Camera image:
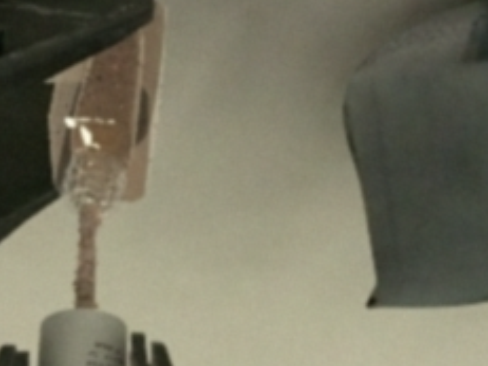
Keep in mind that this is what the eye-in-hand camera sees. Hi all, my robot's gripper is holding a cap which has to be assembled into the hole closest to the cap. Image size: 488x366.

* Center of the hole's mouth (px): (90, 205)
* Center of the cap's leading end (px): (90, 205)
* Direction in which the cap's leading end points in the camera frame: [0.04, -0.84, 0.55]
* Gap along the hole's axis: 1.3 mm
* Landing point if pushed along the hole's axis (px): (90, 199)
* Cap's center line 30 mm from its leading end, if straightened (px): (64, 352)
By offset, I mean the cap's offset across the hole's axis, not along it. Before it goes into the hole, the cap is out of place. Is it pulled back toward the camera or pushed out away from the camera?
Pulled back
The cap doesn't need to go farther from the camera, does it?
Yes, it does.
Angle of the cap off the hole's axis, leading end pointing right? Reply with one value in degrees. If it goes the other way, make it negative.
-6
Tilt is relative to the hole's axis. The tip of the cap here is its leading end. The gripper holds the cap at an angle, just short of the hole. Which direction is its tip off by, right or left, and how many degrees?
Left, 6 degrees
